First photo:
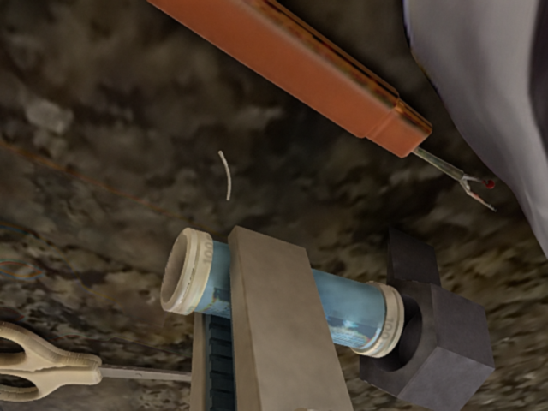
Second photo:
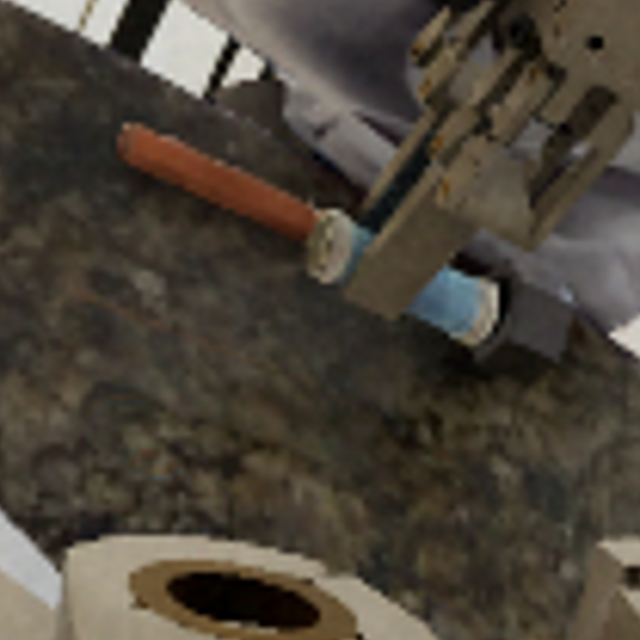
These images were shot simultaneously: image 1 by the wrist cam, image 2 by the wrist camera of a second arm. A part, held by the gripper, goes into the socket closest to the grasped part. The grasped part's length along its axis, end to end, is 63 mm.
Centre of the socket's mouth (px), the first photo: x=393, y=332
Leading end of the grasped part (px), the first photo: x=381, y=321
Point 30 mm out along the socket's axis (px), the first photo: x=302, y=297
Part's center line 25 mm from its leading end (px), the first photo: x=304, y=301
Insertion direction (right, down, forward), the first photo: [0.86, 0.39, 0.34]
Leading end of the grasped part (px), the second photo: x=481, y=315
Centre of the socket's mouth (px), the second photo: x=493, y=308
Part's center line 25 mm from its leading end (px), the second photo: x=417, y=285
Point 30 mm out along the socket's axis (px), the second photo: x=412, y=272
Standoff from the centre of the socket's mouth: 2.7 mm
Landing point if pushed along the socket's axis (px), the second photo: x=488, y=318
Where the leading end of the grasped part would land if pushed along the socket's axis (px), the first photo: x=388, y=324
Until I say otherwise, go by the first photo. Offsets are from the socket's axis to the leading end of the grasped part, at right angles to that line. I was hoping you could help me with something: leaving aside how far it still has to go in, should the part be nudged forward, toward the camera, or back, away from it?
forward
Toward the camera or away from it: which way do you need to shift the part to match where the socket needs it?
Toward
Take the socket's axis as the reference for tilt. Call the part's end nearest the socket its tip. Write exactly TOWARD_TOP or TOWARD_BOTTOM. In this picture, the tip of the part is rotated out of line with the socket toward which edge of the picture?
TOWARD_TOP
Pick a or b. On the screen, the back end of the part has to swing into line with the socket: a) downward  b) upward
b
